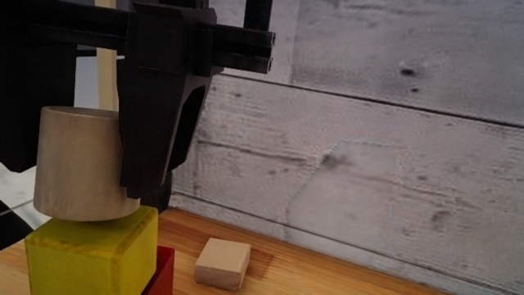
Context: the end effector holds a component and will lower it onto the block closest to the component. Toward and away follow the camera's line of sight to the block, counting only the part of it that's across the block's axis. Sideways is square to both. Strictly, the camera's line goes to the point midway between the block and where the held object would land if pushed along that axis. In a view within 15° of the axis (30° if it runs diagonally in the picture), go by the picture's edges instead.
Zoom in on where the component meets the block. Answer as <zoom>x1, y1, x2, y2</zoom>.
<zoom>0, 45, 250, 295</zoom>
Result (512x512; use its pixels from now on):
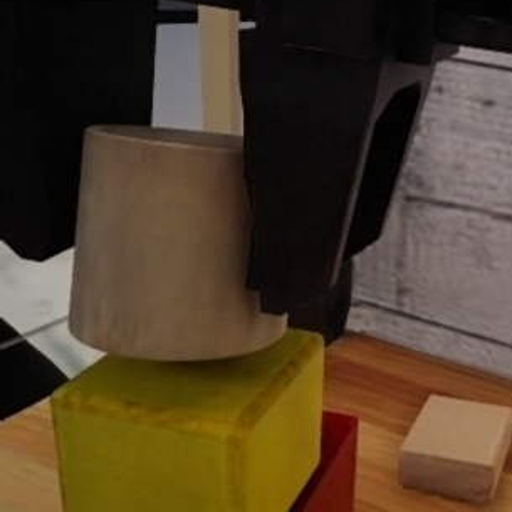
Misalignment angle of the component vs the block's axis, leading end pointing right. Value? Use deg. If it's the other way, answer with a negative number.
-8
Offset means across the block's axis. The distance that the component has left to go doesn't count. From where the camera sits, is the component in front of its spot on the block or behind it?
in front
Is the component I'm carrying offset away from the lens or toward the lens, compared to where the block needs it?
It's offset toward the lens.
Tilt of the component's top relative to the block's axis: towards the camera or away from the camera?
away
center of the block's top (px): (200,356)
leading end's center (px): (183,326)
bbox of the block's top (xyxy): [43, 301, 324, 429]
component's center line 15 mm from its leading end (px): (194,230)
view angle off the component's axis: 71°
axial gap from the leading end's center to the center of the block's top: 6.9 mm
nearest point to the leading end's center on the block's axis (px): (198,318)
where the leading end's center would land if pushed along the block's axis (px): (186,365)
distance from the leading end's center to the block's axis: 2.8 mm
